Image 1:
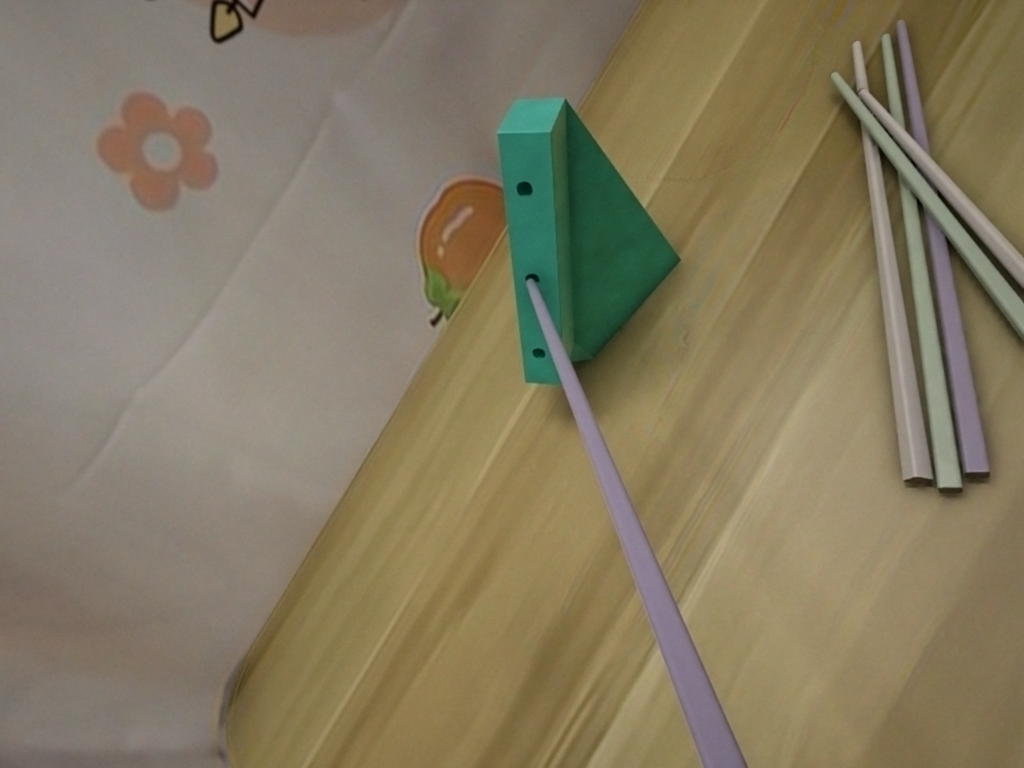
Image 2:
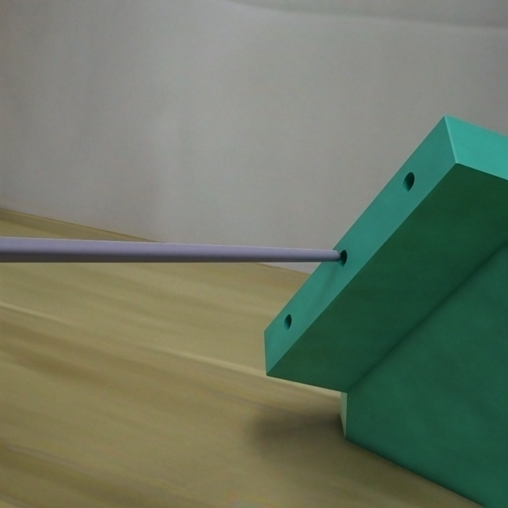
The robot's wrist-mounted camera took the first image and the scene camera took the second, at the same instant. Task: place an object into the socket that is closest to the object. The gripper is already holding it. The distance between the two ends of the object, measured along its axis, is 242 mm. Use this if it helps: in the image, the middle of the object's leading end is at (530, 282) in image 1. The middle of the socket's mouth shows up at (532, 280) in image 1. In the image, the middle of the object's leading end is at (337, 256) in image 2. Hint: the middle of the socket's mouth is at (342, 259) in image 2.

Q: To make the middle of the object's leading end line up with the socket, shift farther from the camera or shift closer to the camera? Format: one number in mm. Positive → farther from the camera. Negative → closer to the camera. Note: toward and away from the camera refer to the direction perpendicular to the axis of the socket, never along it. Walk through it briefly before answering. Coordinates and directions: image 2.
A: Image 2: leading end at (337, 256), socket at (342, 259)
Image 1: leading end at (530, 282), socket at (532, 280)
Let g be the gap along the axis, d the offset away from image 2's camera, and s the offset downward in image 2
s ≈ -0.5 mm
In image 2 it looks 2.0 mm out along the axis: 0.9 g + 0.44 d = 2.0
In image 1 it looks 1.2 mm out along the axis: 0.57 g + 0.75 d + 0.33 s = 1.2
Solving: g = 2.1 mm, d = 0.2 mm
Answer: -0.2
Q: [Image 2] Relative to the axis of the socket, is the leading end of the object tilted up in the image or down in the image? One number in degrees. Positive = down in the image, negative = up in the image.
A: -10
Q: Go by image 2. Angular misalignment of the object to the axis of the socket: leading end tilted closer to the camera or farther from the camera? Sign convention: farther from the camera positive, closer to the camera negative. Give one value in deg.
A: +19
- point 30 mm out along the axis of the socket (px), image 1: (519, 320)
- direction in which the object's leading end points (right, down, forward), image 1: [-0.14, -0.56, 0.82]
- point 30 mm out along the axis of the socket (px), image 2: (265, 237)
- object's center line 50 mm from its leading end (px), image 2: (222, 254)
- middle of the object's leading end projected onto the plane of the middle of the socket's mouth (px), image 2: (342, 257)
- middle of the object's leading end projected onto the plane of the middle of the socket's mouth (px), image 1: (531, 279)
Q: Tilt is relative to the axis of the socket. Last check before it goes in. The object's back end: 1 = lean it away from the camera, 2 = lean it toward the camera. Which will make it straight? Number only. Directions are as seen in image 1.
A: 1
